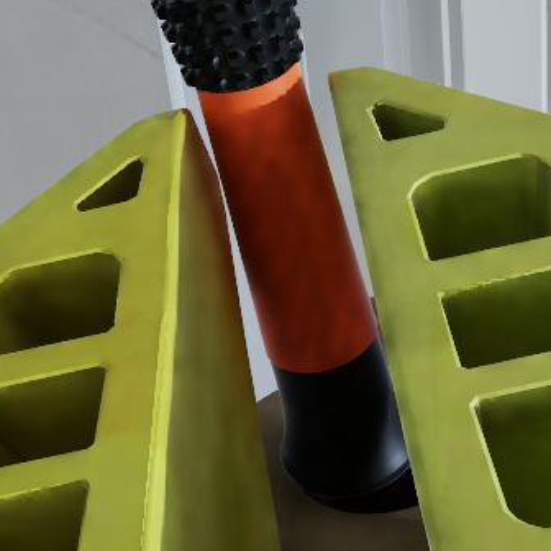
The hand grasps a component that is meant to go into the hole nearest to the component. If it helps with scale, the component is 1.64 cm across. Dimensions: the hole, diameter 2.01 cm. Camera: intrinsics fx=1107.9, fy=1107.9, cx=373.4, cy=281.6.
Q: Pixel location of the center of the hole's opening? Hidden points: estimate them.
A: (379, 456)
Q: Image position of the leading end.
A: (353, 449)
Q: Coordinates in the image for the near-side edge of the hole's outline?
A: (387, 512)
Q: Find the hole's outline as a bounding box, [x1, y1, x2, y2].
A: [292, 406, 466, 513]
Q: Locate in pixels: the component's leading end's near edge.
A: (359, 500)
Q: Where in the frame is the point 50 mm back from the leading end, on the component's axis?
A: (239, 49)
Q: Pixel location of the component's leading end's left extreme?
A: (283, 463)
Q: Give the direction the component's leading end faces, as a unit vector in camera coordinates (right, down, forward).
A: [0.19, 0.80, 0.57]
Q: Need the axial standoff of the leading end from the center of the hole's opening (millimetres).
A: 1.4 mm
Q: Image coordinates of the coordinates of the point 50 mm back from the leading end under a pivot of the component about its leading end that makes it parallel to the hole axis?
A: (296, 19)
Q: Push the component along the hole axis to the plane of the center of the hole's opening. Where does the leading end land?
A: (354, 458)
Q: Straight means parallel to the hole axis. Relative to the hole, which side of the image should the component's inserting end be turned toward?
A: Left
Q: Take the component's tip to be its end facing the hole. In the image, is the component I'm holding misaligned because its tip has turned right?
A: Yes
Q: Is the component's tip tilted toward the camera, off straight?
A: No.
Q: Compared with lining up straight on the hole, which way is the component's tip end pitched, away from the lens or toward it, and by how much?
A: Away from the lens, 6.4°
